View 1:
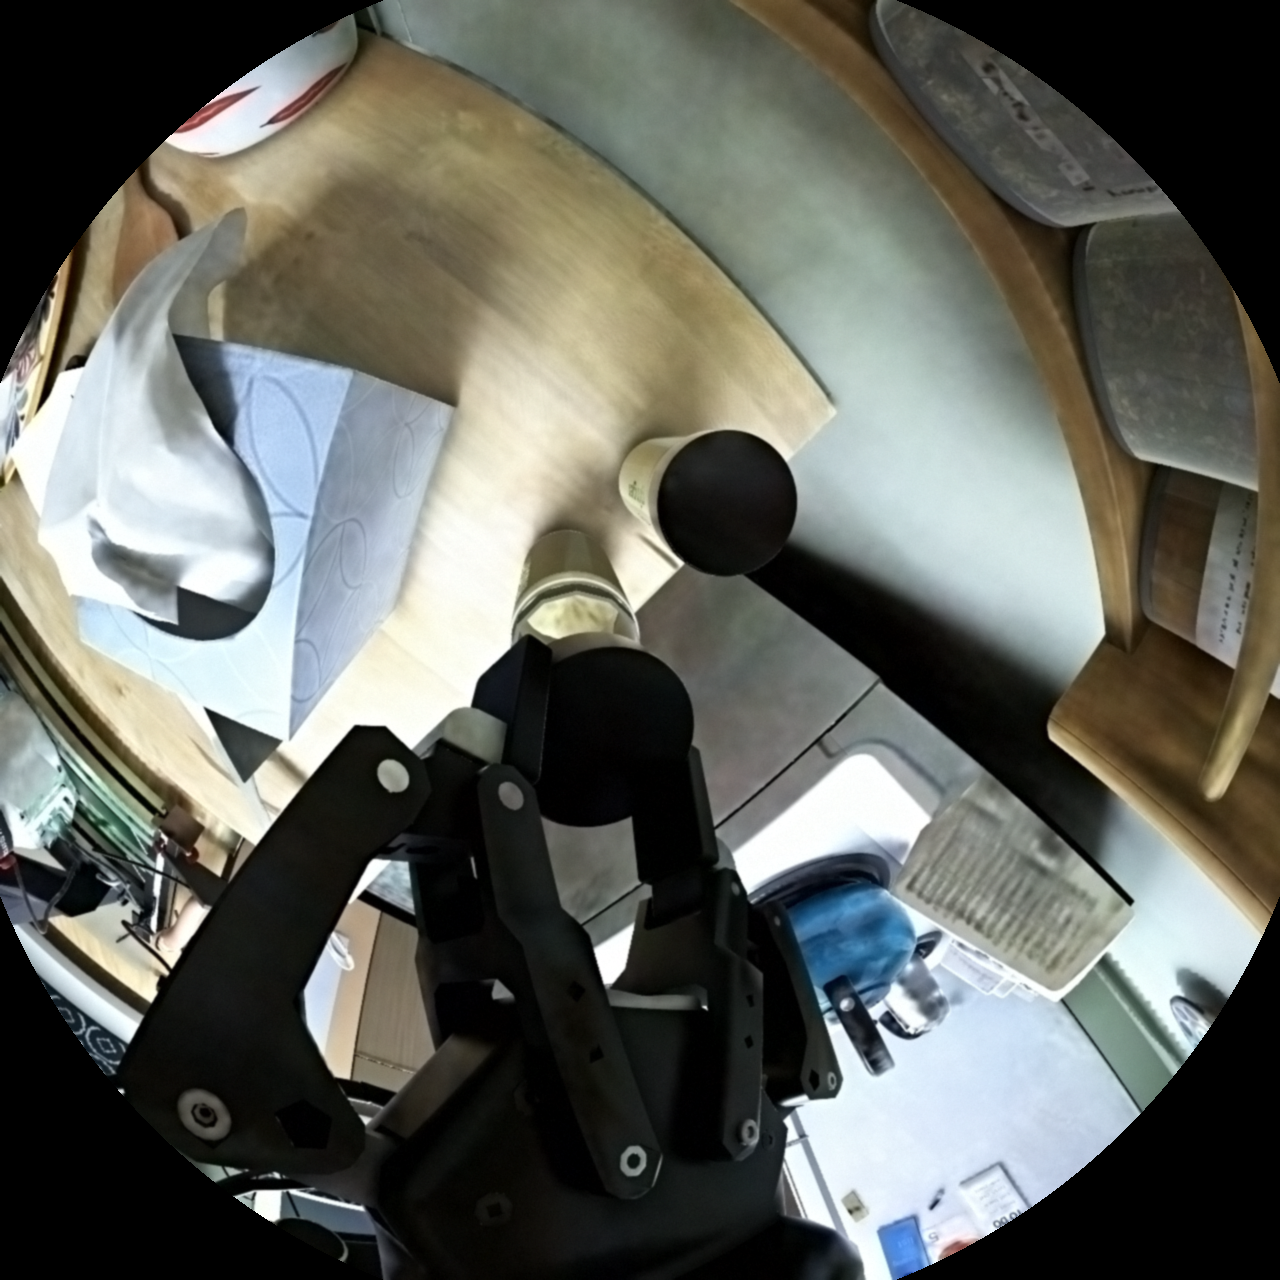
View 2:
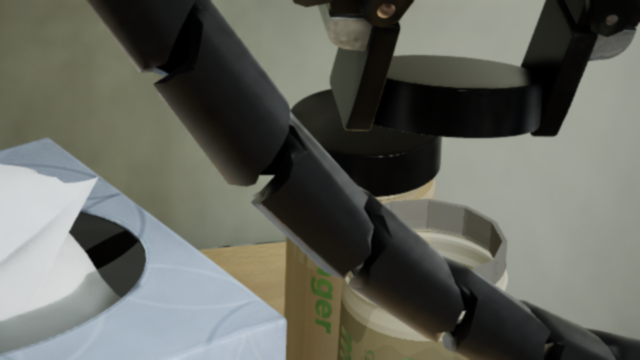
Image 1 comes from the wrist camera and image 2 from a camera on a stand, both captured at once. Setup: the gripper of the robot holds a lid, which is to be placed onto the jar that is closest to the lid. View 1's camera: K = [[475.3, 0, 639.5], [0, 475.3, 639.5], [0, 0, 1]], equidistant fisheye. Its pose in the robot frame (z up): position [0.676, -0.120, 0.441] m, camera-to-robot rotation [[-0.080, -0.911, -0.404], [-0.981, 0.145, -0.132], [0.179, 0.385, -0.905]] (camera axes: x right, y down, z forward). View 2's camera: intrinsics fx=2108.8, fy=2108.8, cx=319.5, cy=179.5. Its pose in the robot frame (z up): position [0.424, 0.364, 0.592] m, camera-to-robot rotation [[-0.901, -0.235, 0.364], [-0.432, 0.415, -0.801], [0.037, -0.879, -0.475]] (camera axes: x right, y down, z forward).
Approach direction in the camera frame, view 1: [-0.18, -0.39, 0.91]

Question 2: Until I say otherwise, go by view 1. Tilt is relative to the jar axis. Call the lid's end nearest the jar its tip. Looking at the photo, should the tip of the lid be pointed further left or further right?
It should be pointed further right.
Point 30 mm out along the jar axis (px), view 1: (583, 699)

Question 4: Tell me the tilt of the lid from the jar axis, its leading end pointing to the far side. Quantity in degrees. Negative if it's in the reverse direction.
5

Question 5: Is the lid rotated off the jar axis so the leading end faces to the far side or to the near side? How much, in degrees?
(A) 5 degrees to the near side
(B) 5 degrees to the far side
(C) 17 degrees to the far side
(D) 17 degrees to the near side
B
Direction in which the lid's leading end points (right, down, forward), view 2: [-0.06, 0.97, 0.23]
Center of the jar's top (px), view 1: (576, 654)
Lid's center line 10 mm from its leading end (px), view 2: (450, 82)
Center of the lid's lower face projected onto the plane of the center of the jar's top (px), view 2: (438, 238)
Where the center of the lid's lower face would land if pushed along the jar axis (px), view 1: (579, 662)
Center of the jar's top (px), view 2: (428, 236)

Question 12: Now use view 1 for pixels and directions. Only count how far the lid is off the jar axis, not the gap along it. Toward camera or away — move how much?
2.9 mm toward the camera.
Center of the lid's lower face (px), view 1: (588, 723)
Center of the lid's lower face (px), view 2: (447, 118)
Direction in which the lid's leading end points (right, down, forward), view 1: [-0.41, -0.26, 0.88]
